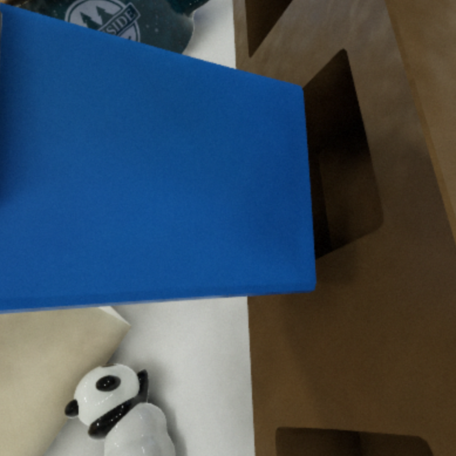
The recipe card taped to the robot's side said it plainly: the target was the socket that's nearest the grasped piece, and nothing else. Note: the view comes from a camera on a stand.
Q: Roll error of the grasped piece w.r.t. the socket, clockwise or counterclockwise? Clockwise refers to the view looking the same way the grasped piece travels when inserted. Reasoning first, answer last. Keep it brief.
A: Across its leading end, its midline runs from x=248, y=110 to x=253, y=290
Matched to the socket, that would run from x=236, y=119 to x=267, y=287
So it's rolled about 14° clockwise
Answer: clockwise
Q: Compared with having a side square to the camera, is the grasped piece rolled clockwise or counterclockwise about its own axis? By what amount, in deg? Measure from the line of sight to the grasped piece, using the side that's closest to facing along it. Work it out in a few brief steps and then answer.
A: Across its leading end, its midline runs from x=248, y=110 to x=253, y=290
Square to the camera, that would run from x=258, y=106 to x=242, y=288
So it's rolled about 12° counterclockwise
Answer: 12° counterclockwise
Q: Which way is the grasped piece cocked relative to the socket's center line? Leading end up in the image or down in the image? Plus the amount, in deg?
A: 4° up
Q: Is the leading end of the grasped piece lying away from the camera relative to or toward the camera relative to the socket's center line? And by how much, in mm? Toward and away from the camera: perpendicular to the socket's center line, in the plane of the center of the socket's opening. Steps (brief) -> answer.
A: Leading end at x=250, y=196, socket at x=302, y=170
Gap along the axis ≈ 11.6 mm
Pushed straight in, it lands at x=308, y=206
Its miss has a component of 12.8 px toward the camera
Scale that way ≈ 3.02 px/mm
Offset = 12.8 / 3.02 = 4.2 mm
Answer: 4.2 mm toward
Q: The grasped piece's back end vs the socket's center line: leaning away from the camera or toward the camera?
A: toward
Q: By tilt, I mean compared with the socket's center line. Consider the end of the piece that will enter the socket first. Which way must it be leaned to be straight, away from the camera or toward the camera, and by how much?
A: Toward the camera, 9°
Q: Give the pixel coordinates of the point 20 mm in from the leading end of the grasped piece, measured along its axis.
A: x=135, y=186
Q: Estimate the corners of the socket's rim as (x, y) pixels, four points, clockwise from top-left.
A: x=345, y=40, x=385, y=225, x=264, y=285, x=254, y=138
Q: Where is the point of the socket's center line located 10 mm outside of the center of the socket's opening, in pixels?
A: x=255, y=160
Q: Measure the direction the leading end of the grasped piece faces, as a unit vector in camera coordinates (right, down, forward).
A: [0.84, 0.10, 0.53]
